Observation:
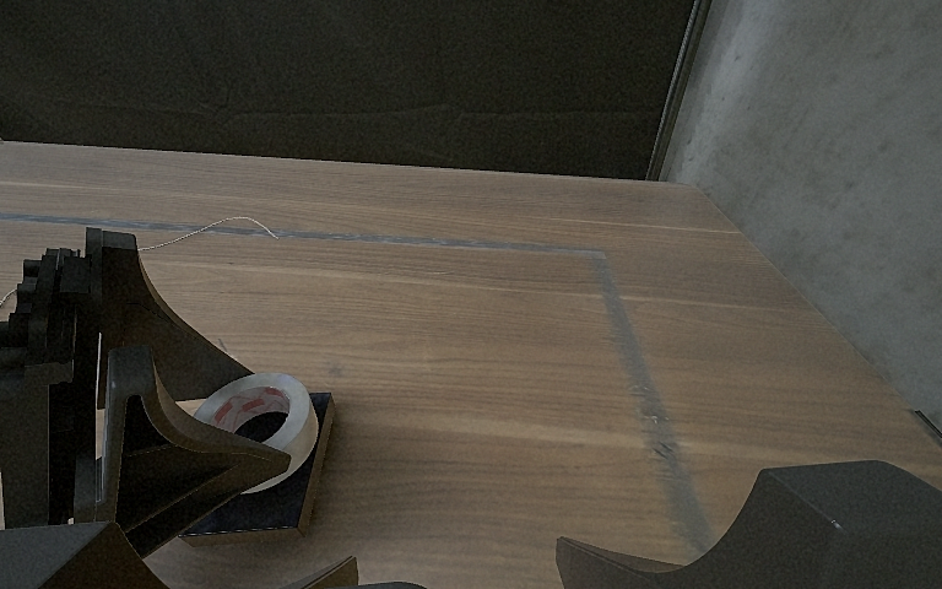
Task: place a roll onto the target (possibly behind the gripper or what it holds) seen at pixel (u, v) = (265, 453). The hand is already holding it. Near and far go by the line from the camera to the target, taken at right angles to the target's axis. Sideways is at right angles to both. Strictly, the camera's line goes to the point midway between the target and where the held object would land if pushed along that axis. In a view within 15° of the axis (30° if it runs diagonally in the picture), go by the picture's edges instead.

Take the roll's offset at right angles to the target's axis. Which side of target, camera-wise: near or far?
Far.
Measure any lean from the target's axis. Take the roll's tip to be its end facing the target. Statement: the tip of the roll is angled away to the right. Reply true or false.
false
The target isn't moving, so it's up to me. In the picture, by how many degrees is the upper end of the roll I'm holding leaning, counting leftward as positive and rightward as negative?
-3°
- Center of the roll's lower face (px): (264, 440)
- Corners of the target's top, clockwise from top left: (241, 395), (331, 391), (297, 528), (175, 538)
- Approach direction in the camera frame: [-0.03, 0.76, 0.65]
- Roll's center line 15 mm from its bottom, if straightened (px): (255, 427)
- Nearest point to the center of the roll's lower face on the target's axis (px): (260, 445)
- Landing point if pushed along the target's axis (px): (269, 447)
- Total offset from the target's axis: 3.7 mm
